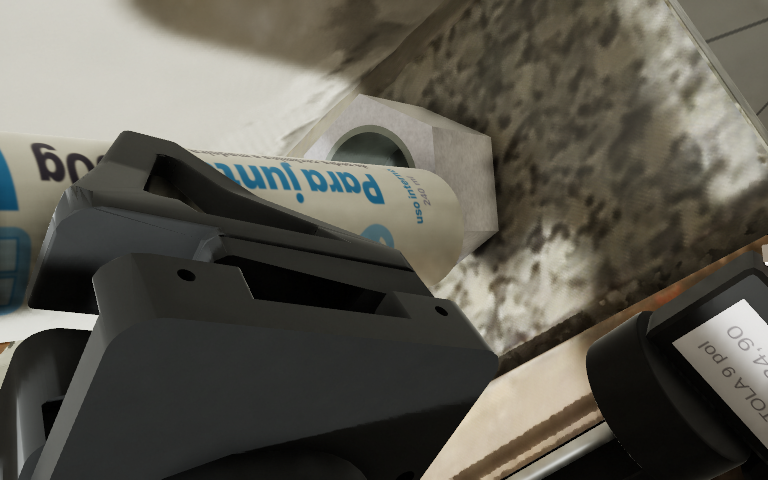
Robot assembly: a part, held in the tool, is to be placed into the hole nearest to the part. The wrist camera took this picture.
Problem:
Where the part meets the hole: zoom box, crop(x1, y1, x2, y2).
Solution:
crop(240, 30, 630, 420)
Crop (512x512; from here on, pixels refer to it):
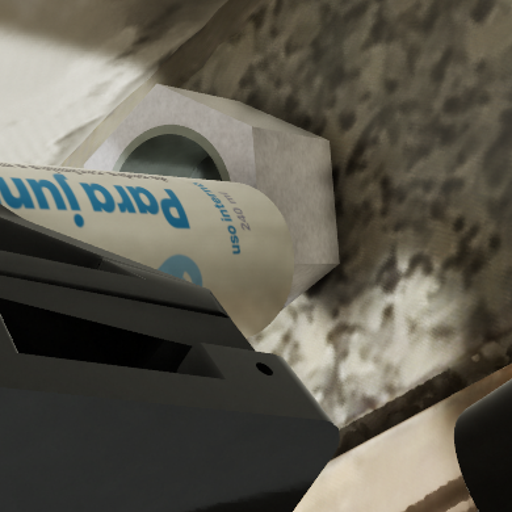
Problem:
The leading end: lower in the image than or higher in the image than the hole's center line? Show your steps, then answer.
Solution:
Leading end at (227, 261), hole at (165, 210)
Gap along the axis ≈ 6.6 mm
Pushed straight in, it lands at (240, 261)
Its miss has a component of 48.7 px down in the image
Scale that way ≈ 3.19 px/mm
Offset = 48.7 / 3.19 = 15.3 mm
So: Lower
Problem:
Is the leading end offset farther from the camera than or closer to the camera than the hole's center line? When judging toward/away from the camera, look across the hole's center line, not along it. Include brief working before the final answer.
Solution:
Leading end at (227, 261), hole at (165, 210)
Gap along the axis ≈ 6.6 mm
Pushed straight in, it lands at (240, 261)
Its miss has a component of 76.5 px closer to the camera
Scale that way ≈ 2.5 px/mm
Offset = 76.5 / 2.5 = 30.6 mm
So: Closer
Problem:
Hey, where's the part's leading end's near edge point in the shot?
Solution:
(294, 264)
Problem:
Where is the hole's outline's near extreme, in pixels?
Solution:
(226, 211)
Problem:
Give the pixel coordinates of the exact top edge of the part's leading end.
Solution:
(229, 182)
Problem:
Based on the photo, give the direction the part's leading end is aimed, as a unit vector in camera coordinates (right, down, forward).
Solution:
[0.63, -0.02, 0.78]
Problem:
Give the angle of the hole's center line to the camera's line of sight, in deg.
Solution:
41°
